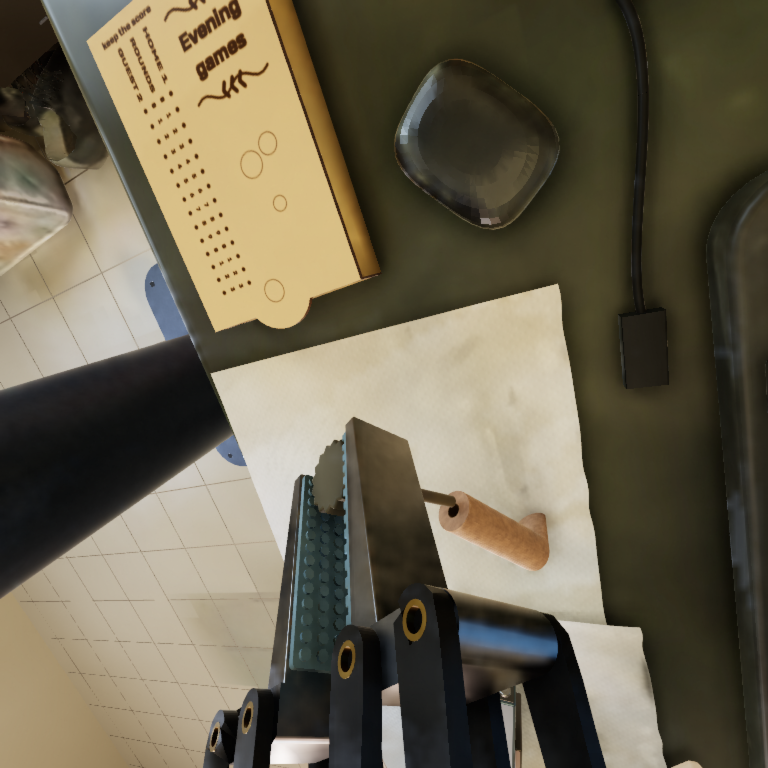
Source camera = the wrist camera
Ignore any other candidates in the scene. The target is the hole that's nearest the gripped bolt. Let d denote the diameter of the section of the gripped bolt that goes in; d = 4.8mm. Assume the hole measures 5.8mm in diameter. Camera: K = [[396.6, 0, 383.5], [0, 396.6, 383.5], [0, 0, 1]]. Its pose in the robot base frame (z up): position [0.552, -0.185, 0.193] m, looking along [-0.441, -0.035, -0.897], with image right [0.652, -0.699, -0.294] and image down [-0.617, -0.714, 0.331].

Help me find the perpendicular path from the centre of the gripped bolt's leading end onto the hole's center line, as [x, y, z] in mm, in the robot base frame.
[-3.4, -0.3, 0.6]

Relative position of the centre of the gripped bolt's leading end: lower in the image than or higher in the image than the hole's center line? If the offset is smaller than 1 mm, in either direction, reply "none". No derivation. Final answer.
higher

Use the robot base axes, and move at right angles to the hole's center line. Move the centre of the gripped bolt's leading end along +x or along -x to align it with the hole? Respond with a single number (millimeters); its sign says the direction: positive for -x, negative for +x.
3.4

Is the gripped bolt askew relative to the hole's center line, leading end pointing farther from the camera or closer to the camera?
farther

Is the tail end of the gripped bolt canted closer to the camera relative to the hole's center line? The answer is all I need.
yes

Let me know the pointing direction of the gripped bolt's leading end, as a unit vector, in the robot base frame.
[0.08, -0.79, -0.61]

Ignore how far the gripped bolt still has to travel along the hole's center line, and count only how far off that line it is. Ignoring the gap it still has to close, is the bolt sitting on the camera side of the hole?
Yes

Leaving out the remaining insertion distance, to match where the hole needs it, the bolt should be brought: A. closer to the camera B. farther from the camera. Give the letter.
B

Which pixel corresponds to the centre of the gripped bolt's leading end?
[452, 501]

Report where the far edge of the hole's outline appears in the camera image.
[449, 508]

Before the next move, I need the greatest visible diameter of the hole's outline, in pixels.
14 px

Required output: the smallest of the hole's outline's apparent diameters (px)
10 px

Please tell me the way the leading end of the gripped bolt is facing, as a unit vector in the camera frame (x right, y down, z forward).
[0.78, 0.31, 0.54]

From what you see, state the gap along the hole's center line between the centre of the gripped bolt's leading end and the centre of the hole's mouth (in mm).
4.2 mm

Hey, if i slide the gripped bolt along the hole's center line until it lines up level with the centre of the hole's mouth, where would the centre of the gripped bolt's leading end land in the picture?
[459, 505]

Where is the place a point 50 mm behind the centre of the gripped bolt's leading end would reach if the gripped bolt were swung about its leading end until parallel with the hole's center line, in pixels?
[358, 451]
